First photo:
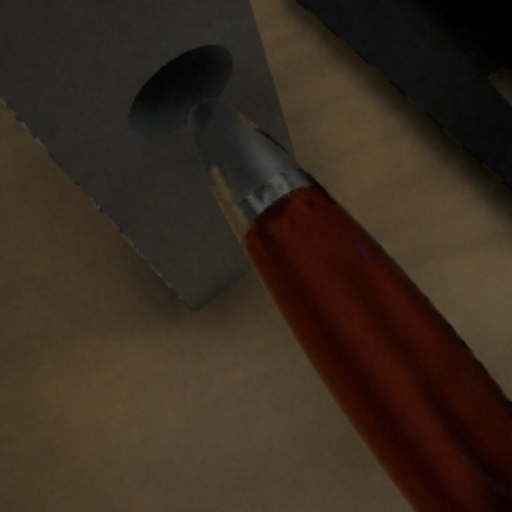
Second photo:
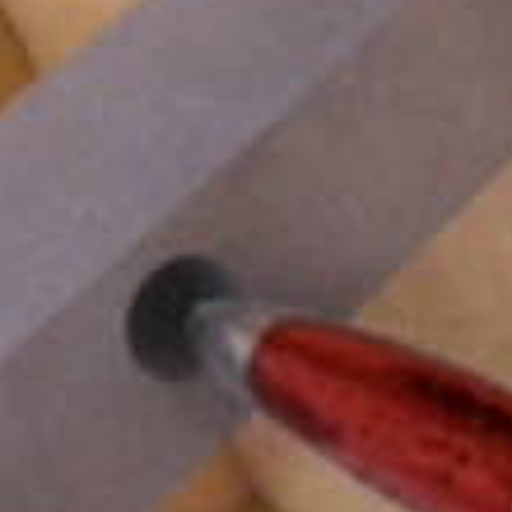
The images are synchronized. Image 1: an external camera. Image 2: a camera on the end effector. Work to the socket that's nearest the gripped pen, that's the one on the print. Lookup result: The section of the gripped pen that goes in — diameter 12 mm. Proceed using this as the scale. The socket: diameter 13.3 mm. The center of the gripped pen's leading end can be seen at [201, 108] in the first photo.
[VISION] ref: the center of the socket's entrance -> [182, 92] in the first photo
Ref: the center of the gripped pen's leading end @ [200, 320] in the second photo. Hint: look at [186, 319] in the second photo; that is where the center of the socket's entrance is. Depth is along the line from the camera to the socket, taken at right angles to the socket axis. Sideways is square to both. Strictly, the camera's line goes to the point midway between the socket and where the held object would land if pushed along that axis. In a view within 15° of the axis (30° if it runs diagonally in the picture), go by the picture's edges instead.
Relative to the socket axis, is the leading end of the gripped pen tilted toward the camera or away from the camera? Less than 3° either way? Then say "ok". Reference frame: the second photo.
Toward
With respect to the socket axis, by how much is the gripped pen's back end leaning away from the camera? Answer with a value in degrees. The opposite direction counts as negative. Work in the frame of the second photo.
3.8
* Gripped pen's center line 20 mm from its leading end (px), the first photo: [312, 254]
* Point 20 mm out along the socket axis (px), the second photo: [293, 371]
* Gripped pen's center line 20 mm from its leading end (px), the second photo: [319, 379]
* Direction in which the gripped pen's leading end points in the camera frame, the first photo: [-0.62, -0.72, 0.33]
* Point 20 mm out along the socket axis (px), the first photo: [301, 227]
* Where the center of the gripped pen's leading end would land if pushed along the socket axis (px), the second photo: [186, 313]
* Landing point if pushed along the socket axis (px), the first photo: [186, 91]
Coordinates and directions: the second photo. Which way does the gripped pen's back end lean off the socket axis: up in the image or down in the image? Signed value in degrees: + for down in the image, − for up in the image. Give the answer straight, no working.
0.4
